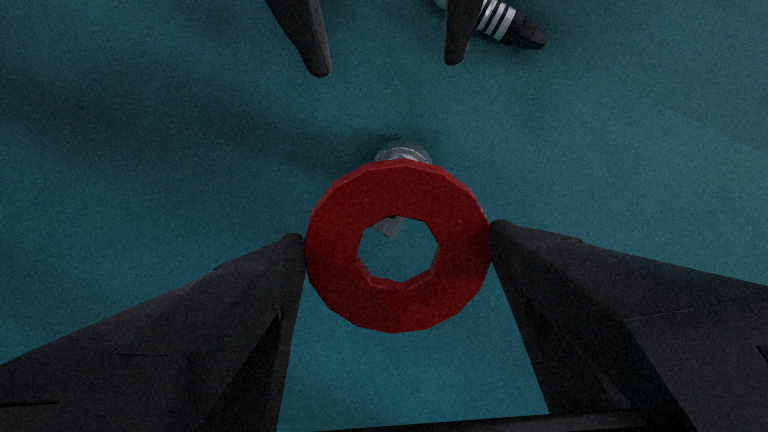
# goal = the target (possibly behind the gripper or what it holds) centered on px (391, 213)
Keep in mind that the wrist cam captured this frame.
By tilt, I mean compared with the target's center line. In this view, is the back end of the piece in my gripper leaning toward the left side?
No
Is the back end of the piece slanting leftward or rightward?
It slants rightward.
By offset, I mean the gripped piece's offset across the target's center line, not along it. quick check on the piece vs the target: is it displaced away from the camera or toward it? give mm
toward the camera, 3 mm
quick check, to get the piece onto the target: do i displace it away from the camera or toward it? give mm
away from the camera, 3 mm
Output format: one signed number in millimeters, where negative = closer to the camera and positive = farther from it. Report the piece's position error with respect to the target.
-3
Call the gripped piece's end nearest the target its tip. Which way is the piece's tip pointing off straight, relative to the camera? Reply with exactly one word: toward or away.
toward
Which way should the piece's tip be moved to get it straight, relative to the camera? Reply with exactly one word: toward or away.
away
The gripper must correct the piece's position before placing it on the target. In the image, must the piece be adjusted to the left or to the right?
To the left
